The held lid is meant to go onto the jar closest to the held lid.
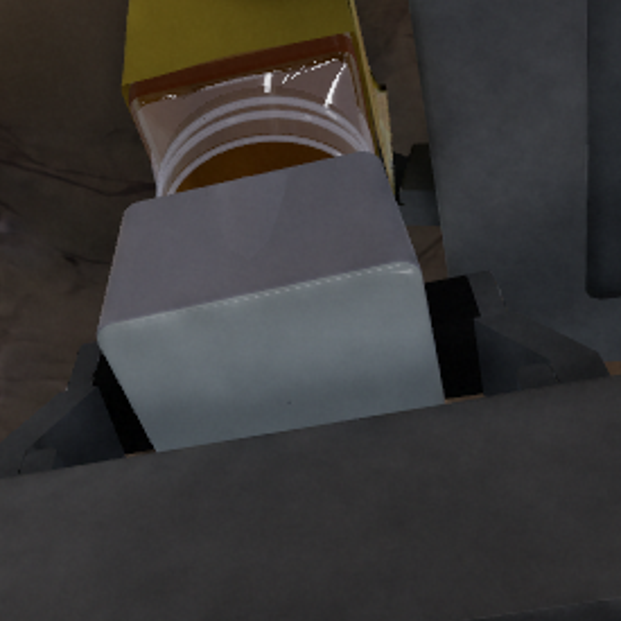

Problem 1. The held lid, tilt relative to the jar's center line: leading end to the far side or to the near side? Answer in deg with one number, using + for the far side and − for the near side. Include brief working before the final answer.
Leading end at x=277, y=272
30 mm back along its center line: x=287, y=382
If it were straight, that would be at x=288, y=387
The difference has a component of 4.9 px to the near side
At about 3.38 px/mm, that's 4.9 / 3.38 = 1.4 mm
Its rear end leans asin(1.4 / 30) = 3° that way, so its leading end points to the far side
Answer: +3
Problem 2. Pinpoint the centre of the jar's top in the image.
x=270, y=225
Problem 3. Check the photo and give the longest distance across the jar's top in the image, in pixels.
218 px
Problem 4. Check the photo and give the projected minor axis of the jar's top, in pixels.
161 px
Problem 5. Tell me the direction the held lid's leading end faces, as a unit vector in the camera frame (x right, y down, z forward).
[-0.07, -0.64, 0.76]
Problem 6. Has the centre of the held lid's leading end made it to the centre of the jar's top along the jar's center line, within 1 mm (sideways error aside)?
no
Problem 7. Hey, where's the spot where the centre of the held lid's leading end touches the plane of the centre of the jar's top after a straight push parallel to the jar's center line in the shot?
x=272, y=223
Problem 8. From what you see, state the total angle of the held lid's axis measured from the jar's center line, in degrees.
3 deg
